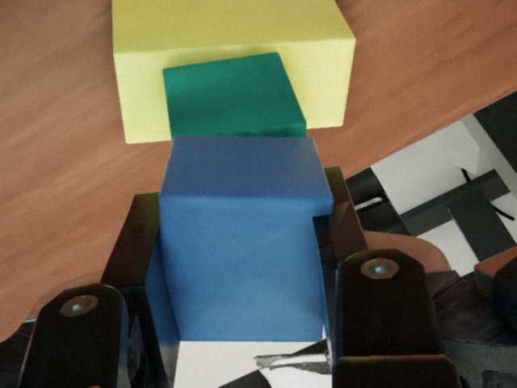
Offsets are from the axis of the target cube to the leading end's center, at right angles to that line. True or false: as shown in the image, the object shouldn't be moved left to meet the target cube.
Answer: True

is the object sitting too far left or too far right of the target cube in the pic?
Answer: too far left

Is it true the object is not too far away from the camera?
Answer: Yes

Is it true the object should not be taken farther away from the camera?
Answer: No

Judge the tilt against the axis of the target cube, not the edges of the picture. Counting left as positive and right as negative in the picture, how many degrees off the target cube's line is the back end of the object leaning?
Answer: 5°

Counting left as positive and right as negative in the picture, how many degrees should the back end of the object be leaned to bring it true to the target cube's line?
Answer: -5°

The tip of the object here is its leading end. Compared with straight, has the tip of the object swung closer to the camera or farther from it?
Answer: farther

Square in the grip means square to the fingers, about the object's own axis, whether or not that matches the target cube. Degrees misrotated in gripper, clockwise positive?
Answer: +9°

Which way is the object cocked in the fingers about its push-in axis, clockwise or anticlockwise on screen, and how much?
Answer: clockwise, 9°

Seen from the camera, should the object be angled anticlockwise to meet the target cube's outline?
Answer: Yes

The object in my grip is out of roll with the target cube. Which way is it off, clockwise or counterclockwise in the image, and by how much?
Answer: Clockwise, by 7°.

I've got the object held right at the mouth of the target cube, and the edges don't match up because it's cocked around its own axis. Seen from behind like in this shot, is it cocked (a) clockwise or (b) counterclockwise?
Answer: a
